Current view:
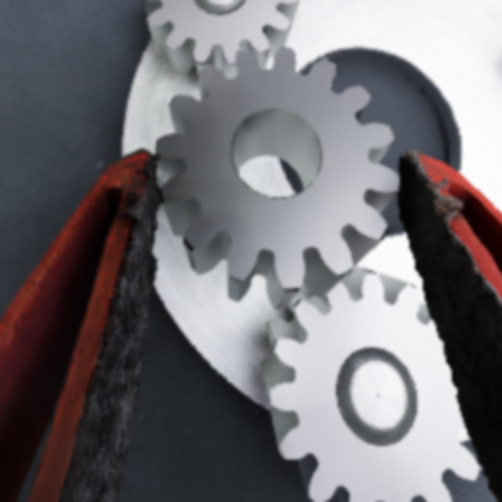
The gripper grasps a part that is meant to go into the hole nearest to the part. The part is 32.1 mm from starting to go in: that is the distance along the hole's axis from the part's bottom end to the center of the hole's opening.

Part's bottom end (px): [267, 192]
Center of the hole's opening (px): [367, 135]
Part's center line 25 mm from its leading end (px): [276, 151]
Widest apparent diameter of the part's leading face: 213 px
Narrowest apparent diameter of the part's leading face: 197 px

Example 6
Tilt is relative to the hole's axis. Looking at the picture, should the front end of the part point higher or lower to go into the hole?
higher

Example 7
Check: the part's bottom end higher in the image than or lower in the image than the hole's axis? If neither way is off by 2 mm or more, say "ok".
Lower

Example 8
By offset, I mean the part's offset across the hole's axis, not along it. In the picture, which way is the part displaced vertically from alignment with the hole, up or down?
Down
